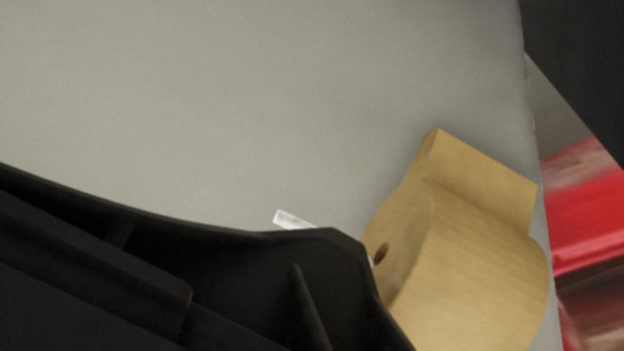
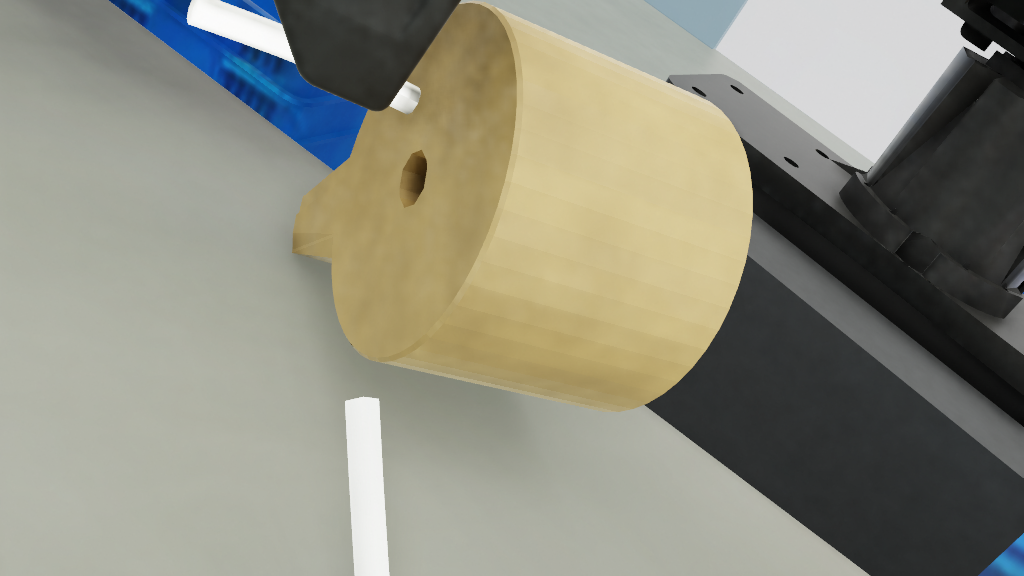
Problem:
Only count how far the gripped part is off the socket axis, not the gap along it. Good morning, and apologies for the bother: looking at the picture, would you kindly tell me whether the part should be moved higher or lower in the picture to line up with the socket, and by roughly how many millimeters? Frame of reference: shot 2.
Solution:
Lower, by 10.2 mm

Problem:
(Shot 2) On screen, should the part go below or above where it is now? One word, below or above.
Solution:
below

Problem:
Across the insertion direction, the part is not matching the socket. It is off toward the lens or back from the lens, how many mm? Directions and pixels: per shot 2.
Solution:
Toward the lens, 3.1 mm.

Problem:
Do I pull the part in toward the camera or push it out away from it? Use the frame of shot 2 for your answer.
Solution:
Push it out away from the camera, 3.1 mm.

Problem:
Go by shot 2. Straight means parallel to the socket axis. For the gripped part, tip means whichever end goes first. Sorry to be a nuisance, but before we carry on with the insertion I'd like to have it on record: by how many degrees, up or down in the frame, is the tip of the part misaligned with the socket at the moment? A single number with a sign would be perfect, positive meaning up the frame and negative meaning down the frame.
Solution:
-2°
